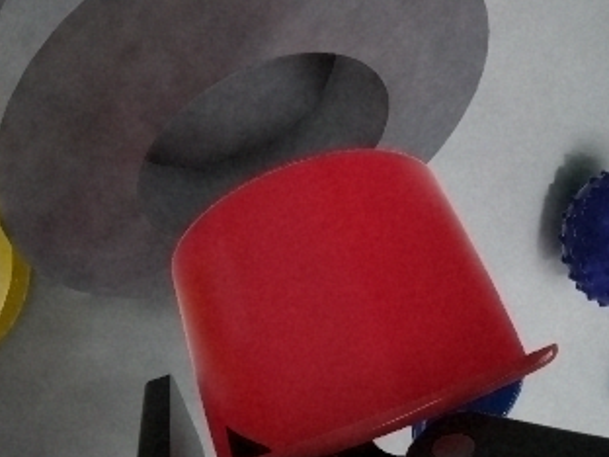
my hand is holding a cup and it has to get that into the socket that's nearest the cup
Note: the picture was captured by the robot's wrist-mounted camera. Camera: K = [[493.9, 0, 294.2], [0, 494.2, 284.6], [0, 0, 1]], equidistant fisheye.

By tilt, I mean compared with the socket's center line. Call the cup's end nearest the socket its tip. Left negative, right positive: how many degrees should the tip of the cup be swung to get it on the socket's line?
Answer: -7°

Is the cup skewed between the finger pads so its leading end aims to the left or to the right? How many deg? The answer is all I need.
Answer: Right, 1°
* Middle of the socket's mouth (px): (270, 161)
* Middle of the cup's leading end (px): (305, 228)
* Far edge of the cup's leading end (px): (326, 267)
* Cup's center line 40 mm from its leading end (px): (374, 415)
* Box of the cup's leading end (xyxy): [174, 143, 426, 287]
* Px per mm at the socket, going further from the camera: 2.5
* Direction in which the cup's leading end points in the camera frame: [-0.31, -0.89, 0.32]
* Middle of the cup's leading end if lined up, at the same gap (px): (306, 226)
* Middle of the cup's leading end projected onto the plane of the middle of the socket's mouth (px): (269, 163)
